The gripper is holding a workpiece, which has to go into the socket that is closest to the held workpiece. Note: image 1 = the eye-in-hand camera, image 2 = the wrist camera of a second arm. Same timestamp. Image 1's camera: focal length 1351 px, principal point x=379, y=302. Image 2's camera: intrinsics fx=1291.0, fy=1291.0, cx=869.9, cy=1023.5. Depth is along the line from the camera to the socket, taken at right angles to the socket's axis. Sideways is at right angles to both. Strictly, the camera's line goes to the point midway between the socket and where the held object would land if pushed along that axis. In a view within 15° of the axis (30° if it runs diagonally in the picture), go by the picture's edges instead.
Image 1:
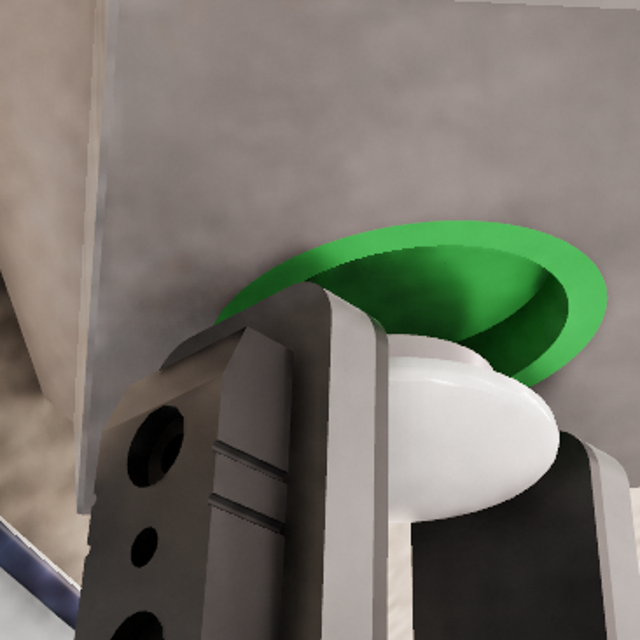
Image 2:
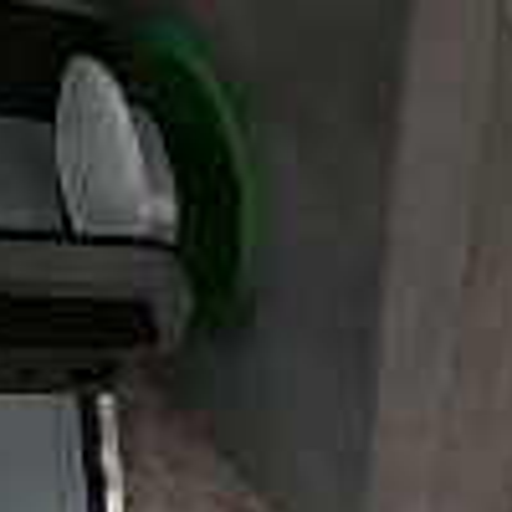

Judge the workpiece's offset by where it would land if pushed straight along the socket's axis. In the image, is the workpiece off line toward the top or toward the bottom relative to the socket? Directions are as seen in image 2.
Toward the bottom
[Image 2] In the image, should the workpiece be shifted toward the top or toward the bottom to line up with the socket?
Toward the top
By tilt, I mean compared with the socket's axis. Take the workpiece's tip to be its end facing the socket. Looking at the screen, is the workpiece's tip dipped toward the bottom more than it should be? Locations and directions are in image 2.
Yes
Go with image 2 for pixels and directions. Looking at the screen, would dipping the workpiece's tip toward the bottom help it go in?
No
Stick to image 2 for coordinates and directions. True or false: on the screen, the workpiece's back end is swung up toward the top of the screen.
True
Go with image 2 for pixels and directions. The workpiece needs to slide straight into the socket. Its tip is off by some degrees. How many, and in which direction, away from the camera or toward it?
7.0 degrees, toward the camera.
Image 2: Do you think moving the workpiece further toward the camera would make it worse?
No
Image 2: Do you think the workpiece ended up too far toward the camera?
No
